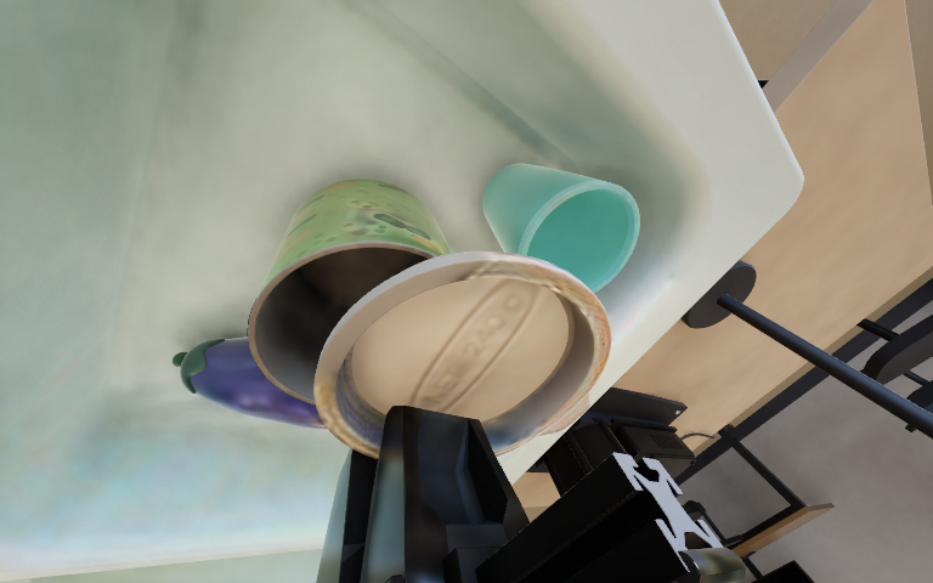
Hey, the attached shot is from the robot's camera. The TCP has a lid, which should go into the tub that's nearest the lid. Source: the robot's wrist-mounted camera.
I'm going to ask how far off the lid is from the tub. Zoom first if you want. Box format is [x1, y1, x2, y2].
[120, 53, 650, 583]
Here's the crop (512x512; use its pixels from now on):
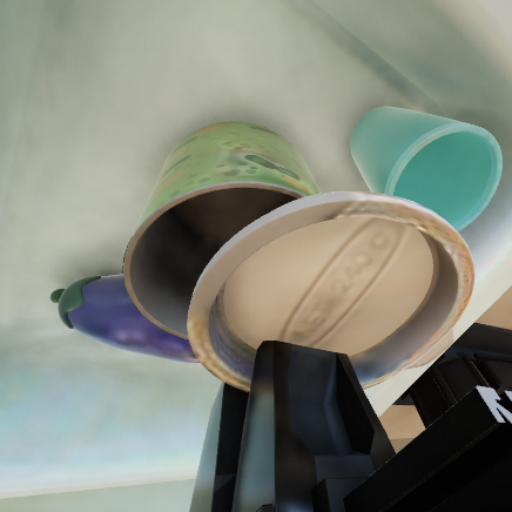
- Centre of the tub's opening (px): (247, 277)
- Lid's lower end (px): (333, 292)
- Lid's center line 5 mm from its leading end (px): (337, 308)
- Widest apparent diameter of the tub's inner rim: 212 px
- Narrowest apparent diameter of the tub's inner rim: 153 px
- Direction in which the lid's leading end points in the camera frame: [-0.19, -0.56, 0.80]
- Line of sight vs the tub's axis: 42°
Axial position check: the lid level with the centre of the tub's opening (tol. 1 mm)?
No
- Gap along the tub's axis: 19 mm
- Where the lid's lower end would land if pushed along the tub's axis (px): (316, 248)
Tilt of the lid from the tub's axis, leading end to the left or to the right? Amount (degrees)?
Right, 5°
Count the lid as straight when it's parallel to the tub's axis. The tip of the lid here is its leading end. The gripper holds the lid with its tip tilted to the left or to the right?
The tip is tilted to the right.
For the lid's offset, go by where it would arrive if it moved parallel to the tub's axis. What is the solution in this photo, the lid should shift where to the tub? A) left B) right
A
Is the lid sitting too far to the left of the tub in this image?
No
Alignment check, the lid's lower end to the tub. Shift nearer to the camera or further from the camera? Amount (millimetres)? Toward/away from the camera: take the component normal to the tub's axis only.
Further, 5 mm
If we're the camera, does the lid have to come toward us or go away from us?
away from us
